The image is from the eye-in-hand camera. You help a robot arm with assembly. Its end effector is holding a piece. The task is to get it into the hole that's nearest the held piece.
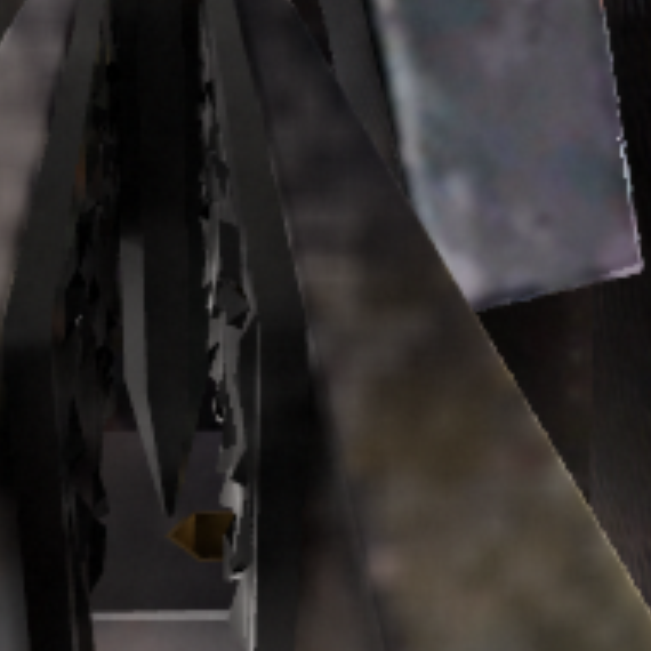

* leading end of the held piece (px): (169, 514)
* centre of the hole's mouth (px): (223, 534)
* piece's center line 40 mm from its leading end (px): (159, 99)
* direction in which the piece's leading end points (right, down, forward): [0.02, 0.98, 0.18]
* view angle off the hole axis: 64°
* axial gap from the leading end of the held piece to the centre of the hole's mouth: 3.3 mm
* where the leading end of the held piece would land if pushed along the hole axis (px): (169, 548)
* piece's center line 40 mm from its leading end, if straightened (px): (176, 95)
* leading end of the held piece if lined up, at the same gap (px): (224, 502)

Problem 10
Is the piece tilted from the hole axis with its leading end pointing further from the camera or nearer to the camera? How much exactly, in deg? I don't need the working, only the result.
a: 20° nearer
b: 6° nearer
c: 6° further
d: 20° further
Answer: c

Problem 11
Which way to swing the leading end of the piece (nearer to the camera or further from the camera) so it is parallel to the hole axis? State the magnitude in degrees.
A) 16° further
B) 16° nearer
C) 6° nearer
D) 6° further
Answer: C

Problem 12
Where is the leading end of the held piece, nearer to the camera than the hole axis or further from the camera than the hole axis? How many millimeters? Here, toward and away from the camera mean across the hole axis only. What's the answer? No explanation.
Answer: nearer, 3.0 mm

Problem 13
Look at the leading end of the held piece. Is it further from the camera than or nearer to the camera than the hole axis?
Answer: nearer
